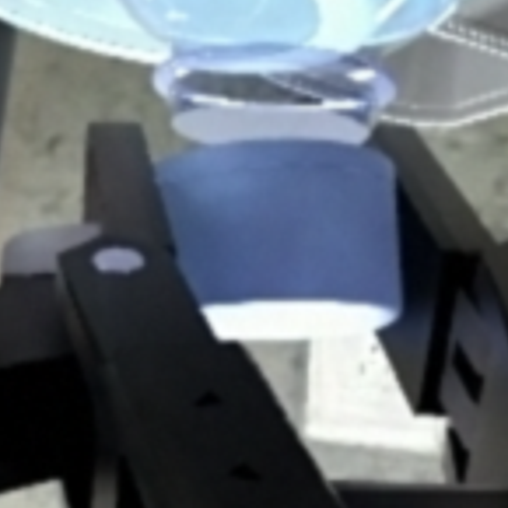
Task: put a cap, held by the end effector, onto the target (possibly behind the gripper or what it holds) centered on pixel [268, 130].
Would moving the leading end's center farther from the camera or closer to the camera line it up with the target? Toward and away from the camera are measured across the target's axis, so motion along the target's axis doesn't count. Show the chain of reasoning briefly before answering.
Leading end at [267, 173], target at [268, 130]
Gap along the axis ≈ 6.4 mm
Pushed straight on, it lands at [270, 123]
Its miss has a component of 7.2 px closer to the camera
Scale that way ≈ 2.01 px/mm
Offset = 7.2 / 2.01 = 3.6 mm
Answer: farther
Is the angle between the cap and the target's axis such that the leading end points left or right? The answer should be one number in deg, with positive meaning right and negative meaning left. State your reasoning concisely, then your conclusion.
Leading end at [267, 173]
10 mm back along its center line: [271, 252]
If it were straight, that would be at [262, 253]
The difference has a component of 8.8 px right
At about 8.37 px/mm, that's 8.8 / 8.37 = 1.1 mm
Its rear end leans asin(1.1 / 10) = 6° that way, so its leading end points left
Answer: -6
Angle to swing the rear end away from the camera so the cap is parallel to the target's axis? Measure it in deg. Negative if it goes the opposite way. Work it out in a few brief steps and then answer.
If it were straight, the cap would be seen about 77° from end-on
It's seen about 75° from end-on
Its rear end leans 77 - 75 = 2° closer to the camera, so its leading end points farther from the camera
Answer: +2
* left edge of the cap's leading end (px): [144, 178]
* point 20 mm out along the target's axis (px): [259, 286]
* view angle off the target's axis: 75 deg
